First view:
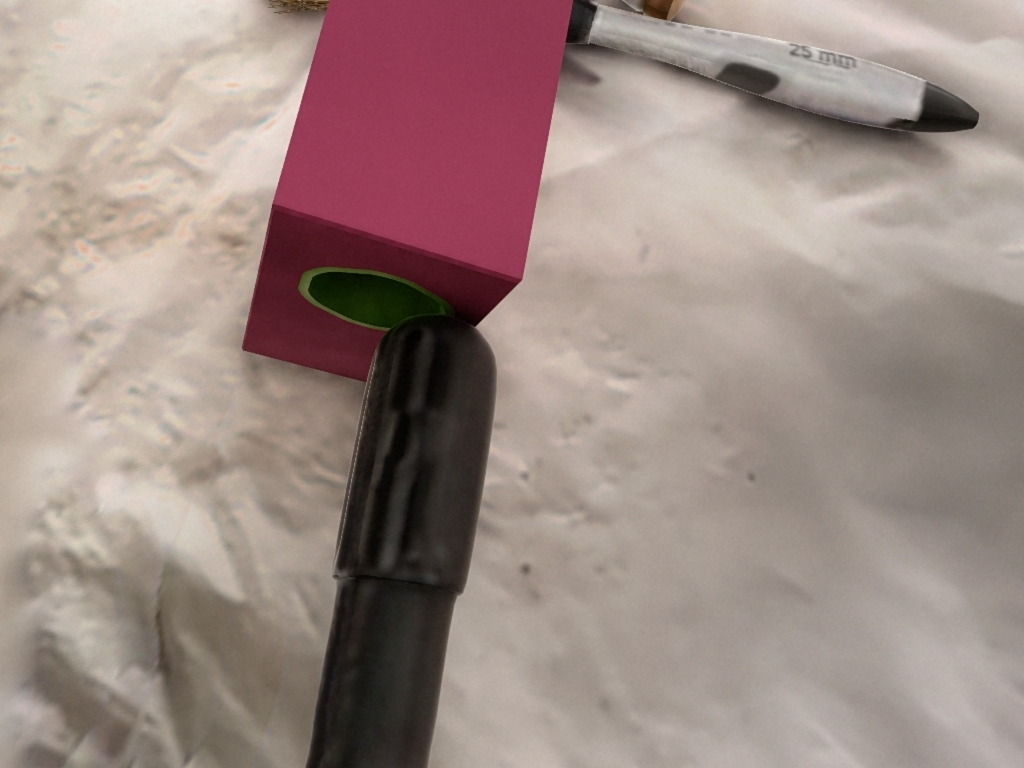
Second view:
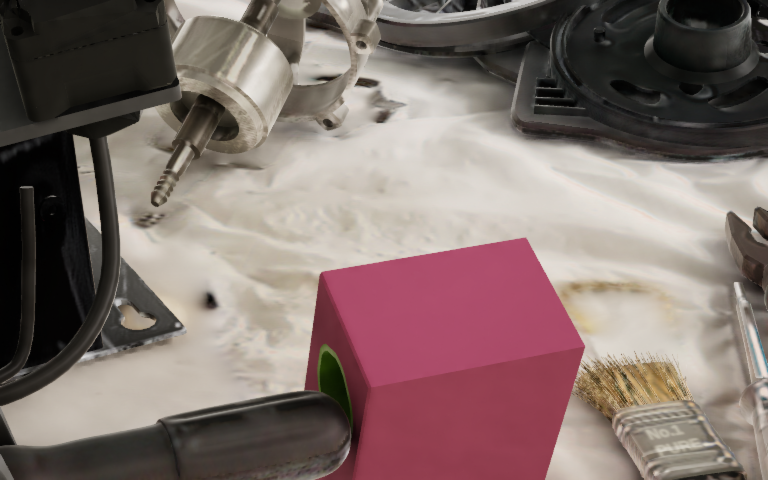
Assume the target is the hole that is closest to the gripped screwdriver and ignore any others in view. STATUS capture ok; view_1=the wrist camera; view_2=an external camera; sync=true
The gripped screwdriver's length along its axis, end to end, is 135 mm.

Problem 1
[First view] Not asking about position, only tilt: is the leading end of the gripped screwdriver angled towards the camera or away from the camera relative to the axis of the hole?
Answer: away

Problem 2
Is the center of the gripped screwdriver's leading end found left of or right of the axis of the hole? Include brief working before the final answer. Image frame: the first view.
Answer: Leading end at [442, 323], hole at [376, 302]
Gap along the axis ≈ 1.4 mm
Pushed straight in, it lands at [444, 316]
Its miss has a component of 68.6 px right
Scale that way ≈ 6.24 px/mm
Offset = 68.6 / 6.24 = 11.0 mm
=> right

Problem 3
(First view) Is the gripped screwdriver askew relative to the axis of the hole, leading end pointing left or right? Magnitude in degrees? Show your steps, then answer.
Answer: Leading end at [442, 323]
50 mm back along its center line: [392, 643]
If it were straight, that would be at [376, 641]
The difference has a component of 15.1 px right
At about 6.96 px/mm, that's 15.1 / 6.96 = 2.2 mm
Its rear end leans asin(2.2 / 50) = 3° that way, so its leading end points left
=> left, 3°

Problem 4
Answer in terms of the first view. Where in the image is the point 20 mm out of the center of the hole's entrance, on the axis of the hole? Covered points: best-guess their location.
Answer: [349, 420]

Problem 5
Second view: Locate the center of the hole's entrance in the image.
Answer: [334, 397]

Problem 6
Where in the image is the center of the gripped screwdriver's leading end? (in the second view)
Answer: [344, 427]

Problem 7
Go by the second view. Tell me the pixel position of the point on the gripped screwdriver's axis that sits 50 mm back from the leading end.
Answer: [132, 471]

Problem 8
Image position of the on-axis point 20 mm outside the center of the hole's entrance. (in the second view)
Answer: [252, 413]

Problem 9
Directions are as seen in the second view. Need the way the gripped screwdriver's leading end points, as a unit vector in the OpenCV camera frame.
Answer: [0.92, -0.15, 0.36]

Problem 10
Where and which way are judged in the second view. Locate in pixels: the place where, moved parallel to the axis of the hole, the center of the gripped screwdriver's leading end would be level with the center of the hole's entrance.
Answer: [350, 426]
